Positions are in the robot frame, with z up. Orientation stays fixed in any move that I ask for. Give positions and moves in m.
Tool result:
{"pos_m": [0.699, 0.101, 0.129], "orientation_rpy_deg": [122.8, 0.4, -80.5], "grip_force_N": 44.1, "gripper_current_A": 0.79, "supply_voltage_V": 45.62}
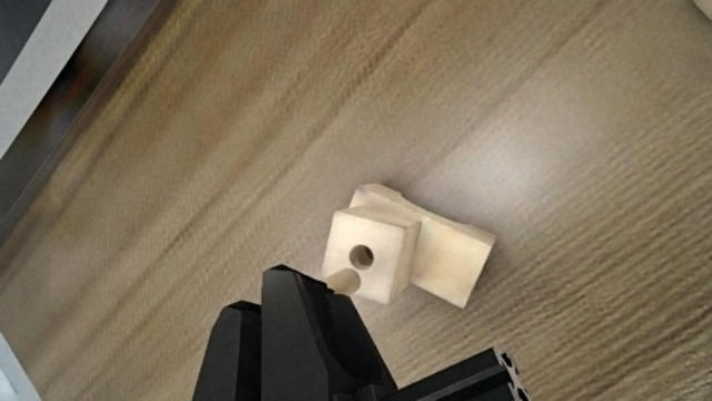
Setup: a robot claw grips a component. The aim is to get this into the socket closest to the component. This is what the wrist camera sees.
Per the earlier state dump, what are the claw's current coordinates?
[0.699, 0.101, 0.129]
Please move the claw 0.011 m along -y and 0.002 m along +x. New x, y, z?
[0.701, 0.090, 0.129]
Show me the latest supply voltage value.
45.62 V
